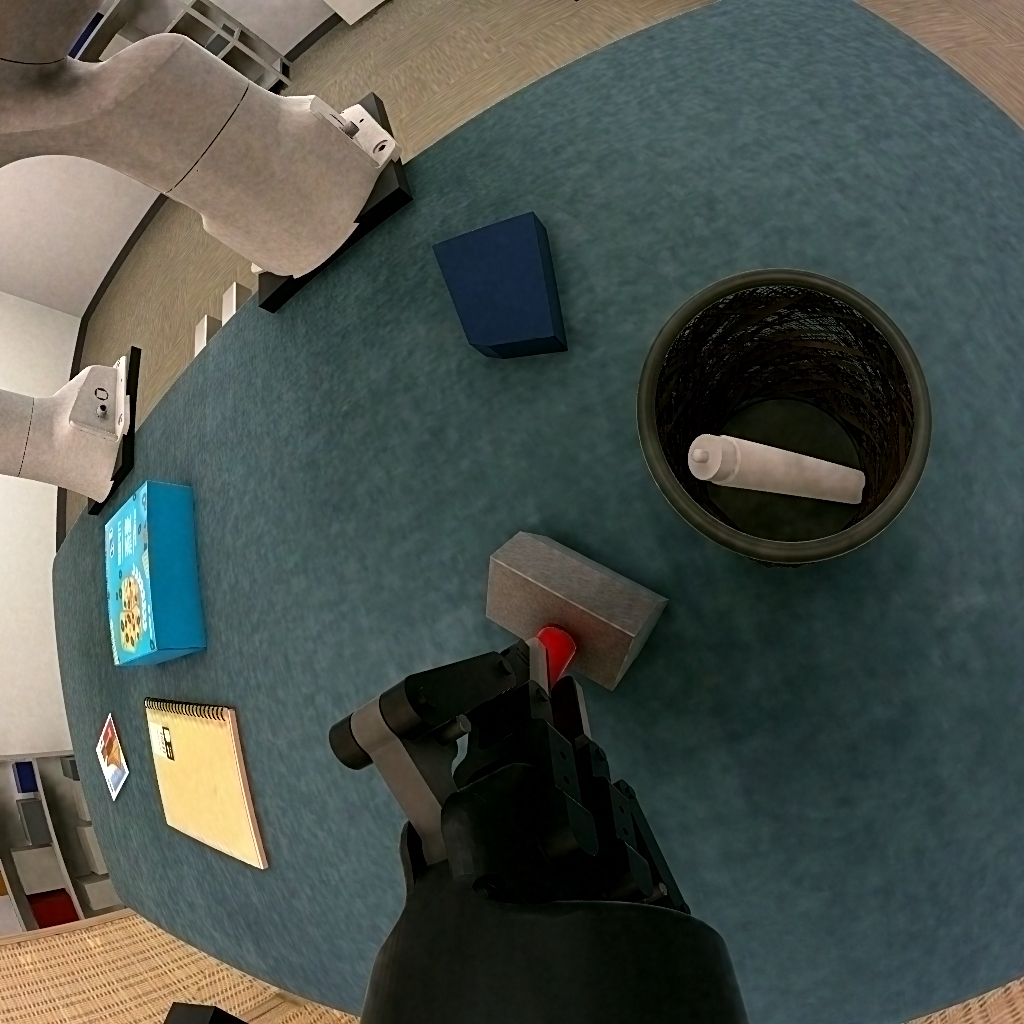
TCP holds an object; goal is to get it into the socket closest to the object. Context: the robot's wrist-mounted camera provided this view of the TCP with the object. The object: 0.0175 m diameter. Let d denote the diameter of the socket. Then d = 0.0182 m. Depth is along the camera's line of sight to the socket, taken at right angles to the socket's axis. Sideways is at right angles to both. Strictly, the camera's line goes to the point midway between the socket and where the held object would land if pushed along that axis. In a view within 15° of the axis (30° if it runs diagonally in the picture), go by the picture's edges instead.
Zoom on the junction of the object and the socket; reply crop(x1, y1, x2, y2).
crop(500, 590, 600, 690)
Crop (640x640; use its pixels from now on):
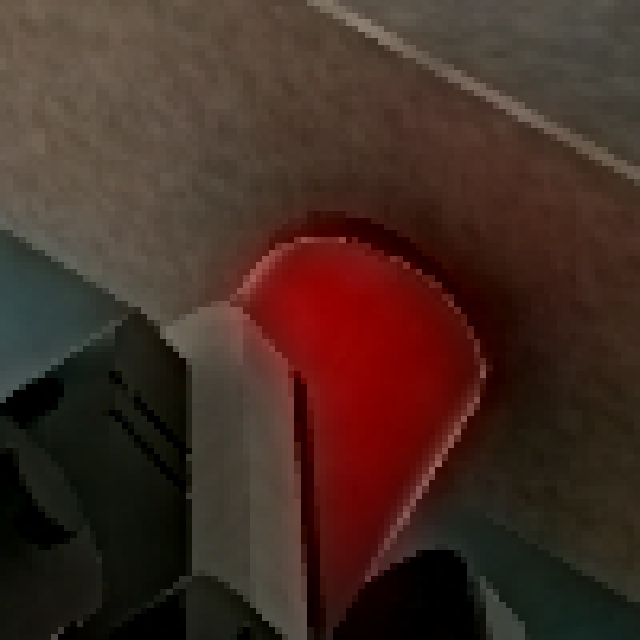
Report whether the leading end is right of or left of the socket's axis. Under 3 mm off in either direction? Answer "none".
none
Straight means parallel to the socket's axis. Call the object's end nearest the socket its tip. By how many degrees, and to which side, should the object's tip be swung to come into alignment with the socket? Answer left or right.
6 degrees, right
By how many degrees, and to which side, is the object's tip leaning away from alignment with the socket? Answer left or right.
6 degrees, left
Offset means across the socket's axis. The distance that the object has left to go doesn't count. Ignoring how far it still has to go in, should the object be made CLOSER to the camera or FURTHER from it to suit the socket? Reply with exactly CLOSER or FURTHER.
FURTHER
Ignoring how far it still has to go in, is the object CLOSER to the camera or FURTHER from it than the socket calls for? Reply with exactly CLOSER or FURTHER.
CLOSER
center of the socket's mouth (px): (375, 317)
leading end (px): (372, 325)
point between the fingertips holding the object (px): (247, 597)
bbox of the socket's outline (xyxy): [264, 212, 489, 418]
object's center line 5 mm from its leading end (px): (339, 375)
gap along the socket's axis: 2 mm
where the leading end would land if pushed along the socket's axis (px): (387, 308)
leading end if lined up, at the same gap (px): (359, 334)
